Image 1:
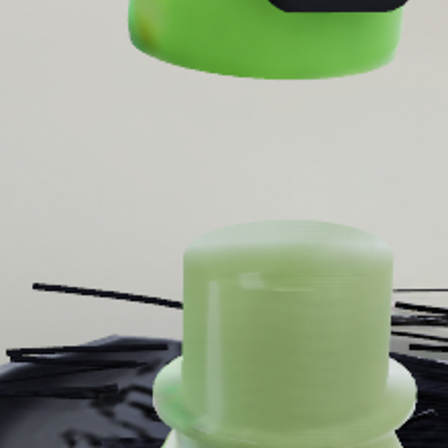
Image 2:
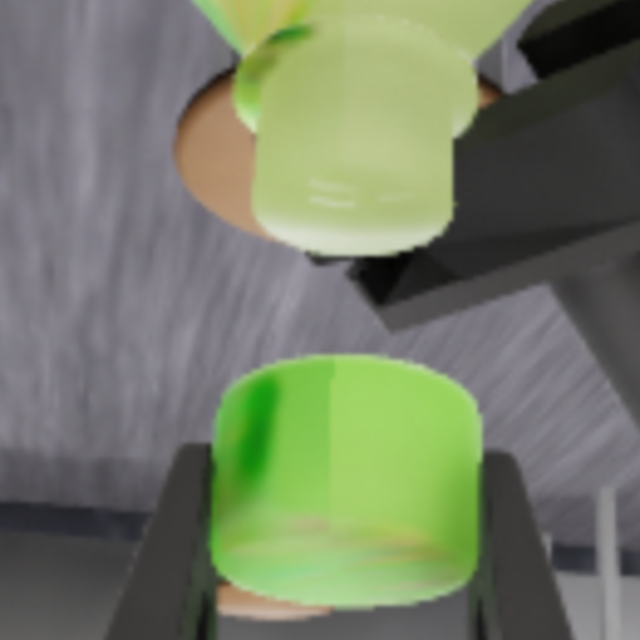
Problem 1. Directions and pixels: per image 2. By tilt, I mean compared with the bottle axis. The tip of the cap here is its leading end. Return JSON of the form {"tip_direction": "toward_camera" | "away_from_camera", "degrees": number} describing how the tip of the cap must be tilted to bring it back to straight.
{"tip_direction": "toward_camera", "degrees": 4}
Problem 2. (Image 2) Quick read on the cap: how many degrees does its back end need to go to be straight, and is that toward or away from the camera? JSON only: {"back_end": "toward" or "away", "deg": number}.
{"back_end": "away", "deg": 4}
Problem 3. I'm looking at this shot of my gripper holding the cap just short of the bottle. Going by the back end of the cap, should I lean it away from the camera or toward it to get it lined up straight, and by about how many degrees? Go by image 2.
Away from the camera, 4°
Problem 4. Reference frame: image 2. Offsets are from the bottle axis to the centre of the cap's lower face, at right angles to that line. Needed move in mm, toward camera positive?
3.3 mm
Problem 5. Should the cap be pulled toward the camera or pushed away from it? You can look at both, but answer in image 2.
pulled
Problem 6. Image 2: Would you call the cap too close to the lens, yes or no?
No
